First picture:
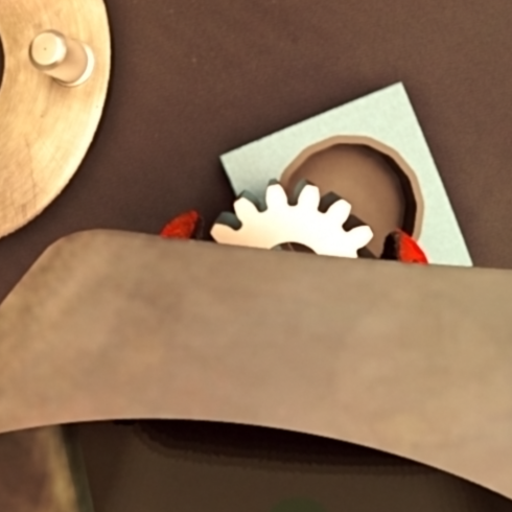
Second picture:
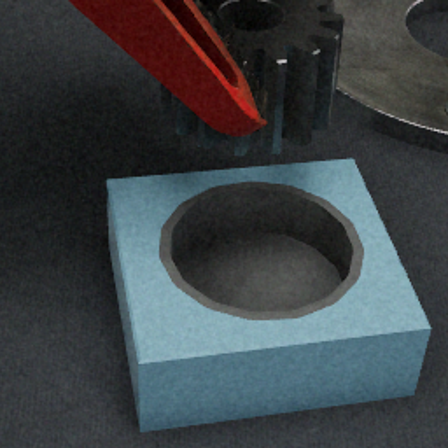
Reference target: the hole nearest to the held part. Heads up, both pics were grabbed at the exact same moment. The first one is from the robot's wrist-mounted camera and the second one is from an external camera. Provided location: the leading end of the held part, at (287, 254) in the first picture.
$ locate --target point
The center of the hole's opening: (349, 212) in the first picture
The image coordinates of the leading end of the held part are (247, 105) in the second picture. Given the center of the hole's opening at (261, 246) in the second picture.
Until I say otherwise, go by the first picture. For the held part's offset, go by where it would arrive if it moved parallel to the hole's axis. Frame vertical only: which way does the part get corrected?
Toward the top

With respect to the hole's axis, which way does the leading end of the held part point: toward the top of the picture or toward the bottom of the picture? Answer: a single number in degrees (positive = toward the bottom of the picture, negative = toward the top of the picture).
-1

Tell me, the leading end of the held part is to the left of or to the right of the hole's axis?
left

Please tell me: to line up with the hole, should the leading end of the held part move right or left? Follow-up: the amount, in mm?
right, 21.4 mm
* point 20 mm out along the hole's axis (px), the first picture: (360, 218)
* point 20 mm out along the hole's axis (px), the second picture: (267, 182)
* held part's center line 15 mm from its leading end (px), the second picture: (249, 52)
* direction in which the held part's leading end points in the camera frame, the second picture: [-0.05, 0.74, 0.67]
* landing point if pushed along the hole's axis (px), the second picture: (241, 186)
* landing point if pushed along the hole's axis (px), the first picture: (283, 240)
